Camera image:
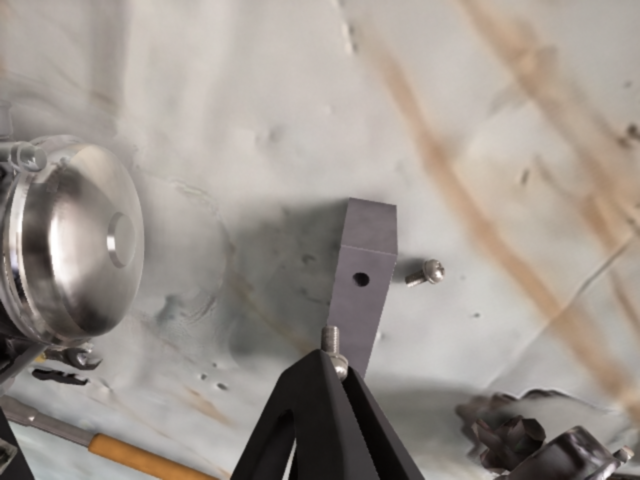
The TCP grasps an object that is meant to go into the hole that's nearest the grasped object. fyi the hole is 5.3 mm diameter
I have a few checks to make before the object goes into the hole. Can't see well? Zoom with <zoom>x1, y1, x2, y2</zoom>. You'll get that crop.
<zoom>270, 240, 390, 360</zoom>
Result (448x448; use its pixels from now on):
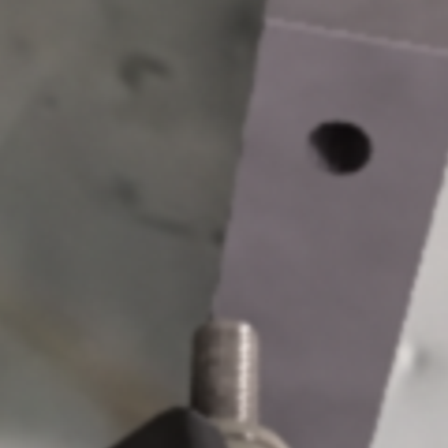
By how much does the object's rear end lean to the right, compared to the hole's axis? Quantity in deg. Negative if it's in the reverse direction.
+6.3
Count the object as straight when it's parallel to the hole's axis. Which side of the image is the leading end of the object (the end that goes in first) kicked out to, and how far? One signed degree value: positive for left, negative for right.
6.3°
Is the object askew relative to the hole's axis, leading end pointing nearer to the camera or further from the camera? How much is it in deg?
nearer, 6.9°
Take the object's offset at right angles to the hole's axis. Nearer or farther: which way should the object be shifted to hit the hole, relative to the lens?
Nearer
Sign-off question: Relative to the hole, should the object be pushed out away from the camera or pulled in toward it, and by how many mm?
In toward the camera, 2.2 mm
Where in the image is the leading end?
(225, 336)
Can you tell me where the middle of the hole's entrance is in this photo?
(338, 148)
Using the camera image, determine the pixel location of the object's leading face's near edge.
(227, 314)
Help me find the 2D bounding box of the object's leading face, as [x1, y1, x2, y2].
[192, 314, 258, 357]
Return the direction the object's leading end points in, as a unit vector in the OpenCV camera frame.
[0.04, -0.63, 0.77]
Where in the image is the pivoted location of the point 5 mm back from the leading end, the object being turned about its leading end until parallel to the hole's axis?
(216, 388)
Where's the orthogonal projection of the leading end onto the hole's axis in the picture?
(321, 327)
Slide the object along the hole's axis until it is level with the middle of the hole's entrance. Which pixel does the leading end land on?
(255, 158)
